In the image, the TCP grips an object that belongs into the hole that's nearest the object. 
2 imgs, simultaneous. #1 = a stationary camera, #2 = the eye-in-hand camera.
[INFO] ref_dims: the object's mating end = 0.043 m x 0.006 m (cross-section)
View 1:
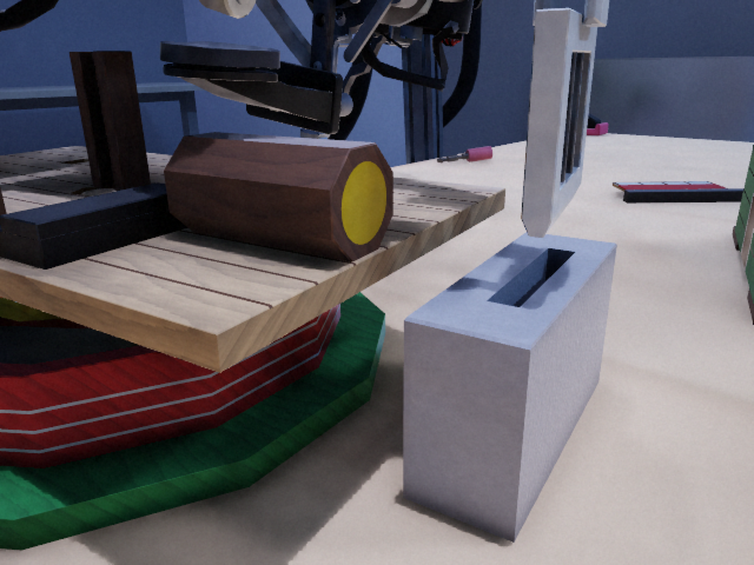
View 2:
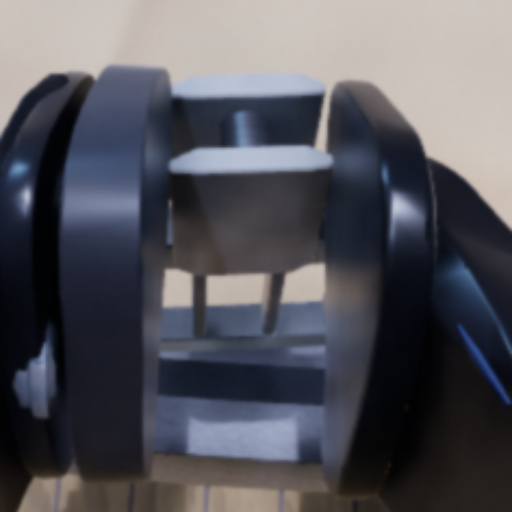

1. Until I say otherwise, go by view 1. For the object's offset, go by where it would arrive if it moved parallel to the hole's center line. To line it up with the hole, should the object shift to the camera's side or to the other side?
the camera's side
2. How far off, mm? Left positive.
-2.7 mm
